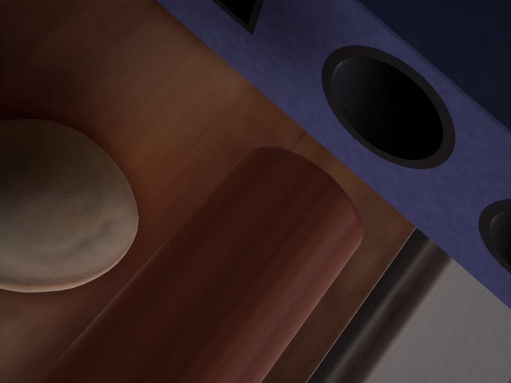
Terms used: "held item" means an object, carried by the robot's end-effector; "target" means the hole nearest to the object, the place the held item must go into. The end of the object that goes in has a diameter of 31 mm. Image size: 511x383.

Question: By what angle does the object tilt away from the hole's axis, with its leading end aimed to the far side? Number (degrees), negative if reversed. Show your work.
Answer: If it were straight, the object would be seen about 67° from end-on
It's seen about 62° from end-on
Its back end leans 67 - 62 = 5° to the near side, so its leading end points to the far side
Answer: +5
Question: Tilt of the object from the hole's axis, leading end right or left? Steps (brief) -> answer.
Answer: Leading end at [303, 197]
30 mm back along its center line: [217, 304]
If it were straight, that would be at [210, 302]
The difference has a component of 5.9 px right
At about 5.13 px/mm, that's 5.9 / 5.13 = 1.2 mm
Its back end leans asin(1.2 / 30) = 2° that way, so its leading end points left
Answer: left
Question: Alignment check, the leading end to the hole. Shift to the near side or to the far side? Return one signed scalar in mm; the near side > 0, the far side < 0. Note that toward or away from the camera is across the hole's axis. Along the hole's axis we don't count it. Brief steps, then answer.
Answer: Leading end at [303, 197], hole at [384, 111]
Gap along the axis ≈ 34.1 mm
Pushed straight in, it lands at [392, 96]
Its miss has a component of 16.0 px to the near side
Scale that way ≈ 2.46 px/mm
Offset = 16.0 / 2.46 = 6.5 mm
Answer: -6.5
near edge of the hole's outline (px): [412, 79]
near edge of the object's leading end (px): [328, 168]
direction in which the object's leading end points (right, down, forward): [0.58, -0.70, 0.43]
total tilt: 5°
